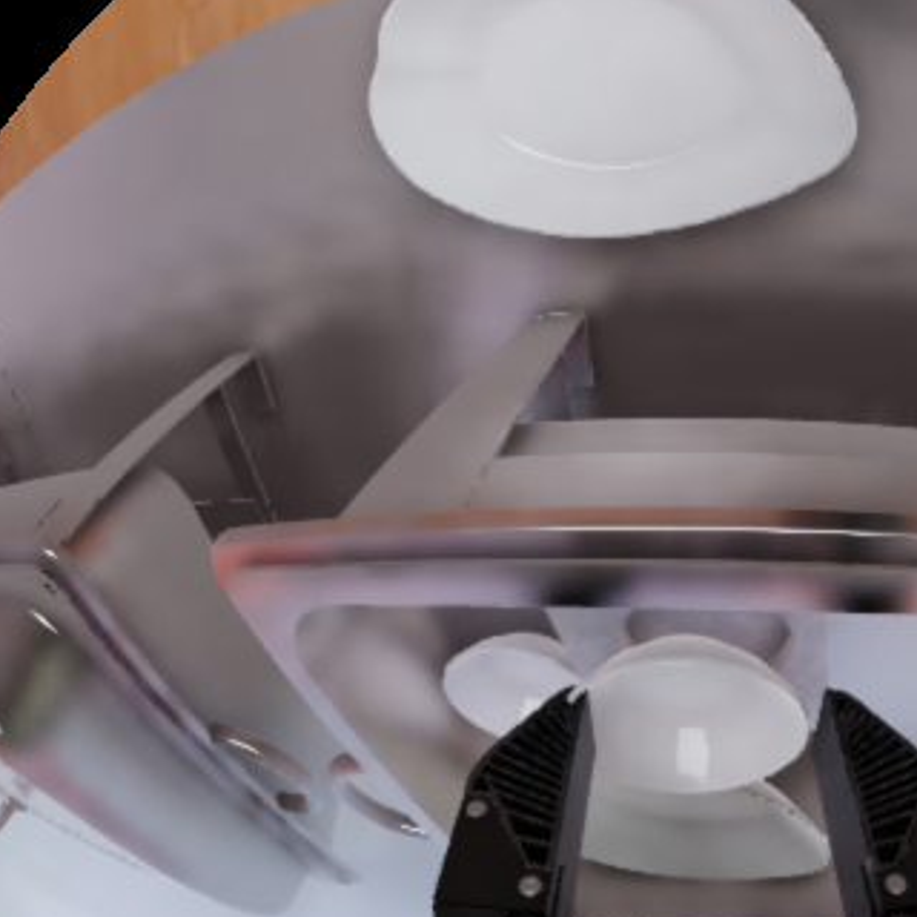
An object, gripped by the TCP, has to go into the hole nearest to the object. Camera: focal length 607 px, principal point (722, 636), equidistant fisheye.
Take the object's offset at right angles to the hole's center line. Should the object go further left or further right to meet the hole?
right
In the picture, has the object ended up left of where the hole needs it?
Yes
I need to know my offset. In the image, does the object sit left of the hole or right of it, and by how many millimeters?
Left of it, 5.7 mm
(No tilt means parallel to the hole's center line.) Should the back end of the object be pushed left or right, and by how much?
Left, 3°
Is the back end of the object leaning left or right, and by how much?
Right, 3°
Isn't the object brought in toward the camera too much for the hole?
Yes
